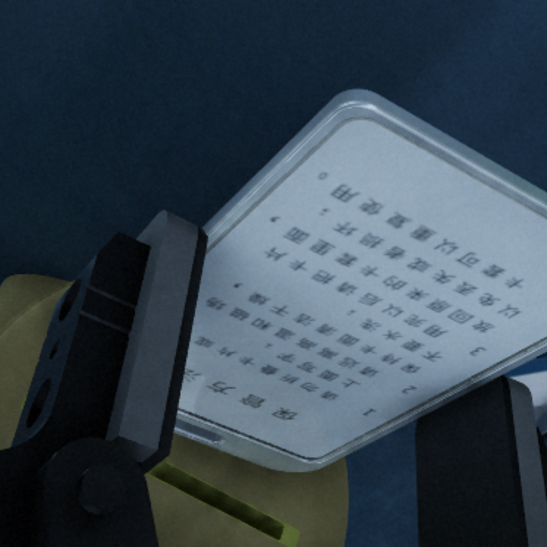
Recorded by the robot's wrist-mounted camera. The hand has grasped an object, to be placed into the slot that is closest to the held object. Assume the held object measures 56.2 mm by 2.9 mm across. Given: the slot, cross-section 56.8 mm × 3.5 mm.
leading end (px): [182, 429]
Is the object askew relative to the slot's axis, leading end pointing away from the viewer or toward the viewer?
toward
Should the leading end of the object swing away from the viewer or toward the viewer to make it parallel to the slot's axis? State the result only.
away
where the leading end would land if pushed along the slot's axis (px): [167, 436]
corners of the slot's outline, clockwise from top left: [46, 400], [284, 524], [279, 541], [37, 417]
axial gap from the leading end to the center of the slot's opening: 8 mm
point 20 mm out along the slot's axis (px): [209, 456]
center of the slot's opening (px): [167, 473]
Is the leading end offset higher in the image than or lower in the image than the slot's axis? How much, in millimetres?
7 mm higher
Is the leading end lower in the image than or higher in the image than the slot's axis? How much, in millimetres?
7 mm higher
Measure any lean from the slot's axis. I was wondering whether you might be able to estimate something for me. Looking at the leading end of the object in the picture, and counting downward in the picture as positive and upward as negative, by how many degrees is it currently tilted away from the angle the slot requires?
+5°
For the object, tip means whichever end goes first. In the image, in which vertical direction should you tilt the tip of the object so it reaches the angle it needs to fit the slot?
Up
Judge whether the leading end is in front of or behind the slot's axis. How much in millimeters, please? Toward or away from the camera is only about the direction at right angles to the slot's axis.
3 mm behind
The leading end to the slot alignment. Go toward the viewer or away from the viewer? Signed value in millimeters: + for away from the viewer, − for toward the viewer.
-3
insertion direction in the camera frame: [-0.49, 0.39, 0.78]
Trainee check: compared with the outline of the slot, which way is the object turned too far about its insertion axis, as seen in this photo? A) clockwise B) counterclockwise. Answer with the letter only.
B
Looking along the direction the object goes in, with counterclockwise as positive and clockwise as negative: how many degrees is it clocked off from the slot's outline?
8°
